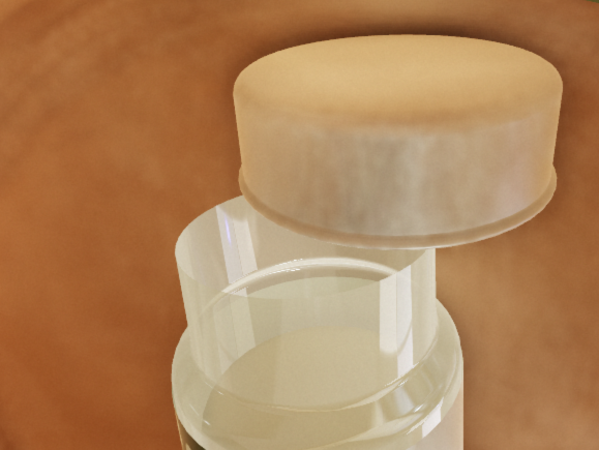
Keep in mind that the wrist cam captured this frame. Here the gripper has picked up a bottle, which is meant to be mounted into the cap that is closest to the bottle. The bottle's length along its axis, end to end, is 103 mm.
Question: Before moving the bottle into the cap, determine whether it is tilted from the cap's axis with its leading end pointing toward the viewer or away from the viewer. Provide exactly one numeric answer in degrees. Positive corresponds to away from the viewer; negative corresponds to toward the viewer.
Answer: +6.3
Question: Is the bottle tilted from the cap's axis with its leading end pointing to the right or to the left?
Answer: left
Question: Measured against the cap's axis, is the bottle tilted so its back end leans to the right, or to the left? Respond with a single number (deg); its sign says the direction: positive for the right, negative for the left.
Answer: +1.5
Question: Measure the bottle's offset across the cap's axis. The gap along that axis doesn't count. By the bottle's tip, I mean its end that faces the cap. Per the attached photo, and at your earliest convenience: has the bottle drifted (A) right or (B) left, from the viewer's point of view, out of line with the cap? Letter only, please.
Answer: B
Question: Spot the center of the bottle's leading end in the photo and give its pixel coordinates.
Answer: x=305, y=226
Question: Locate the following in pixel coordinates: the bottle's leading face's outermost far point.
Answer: x=312, y=182
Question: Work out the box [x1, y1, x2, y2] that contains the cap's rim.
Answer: [243, 115, 550, 246]
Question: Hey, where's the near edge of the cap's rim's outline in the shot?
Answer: x=411, y=248
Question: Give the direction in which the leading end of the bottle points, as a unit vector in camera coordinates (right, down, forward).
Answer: [-0.07, -0.95, -0.30]
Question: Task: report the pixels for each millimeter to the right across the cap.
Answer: 7.5
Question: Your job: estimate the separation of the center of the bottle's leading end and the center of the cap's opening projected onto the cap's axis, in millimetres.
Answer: 9.2 mm
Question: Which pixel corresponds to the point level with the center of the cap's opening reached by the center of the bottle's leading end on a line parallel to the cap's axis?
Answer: x=300, y=167
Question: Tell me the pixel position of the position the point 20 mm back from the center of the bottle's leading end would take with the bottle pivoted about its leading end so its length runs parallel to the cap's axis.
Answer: x=314, y=336
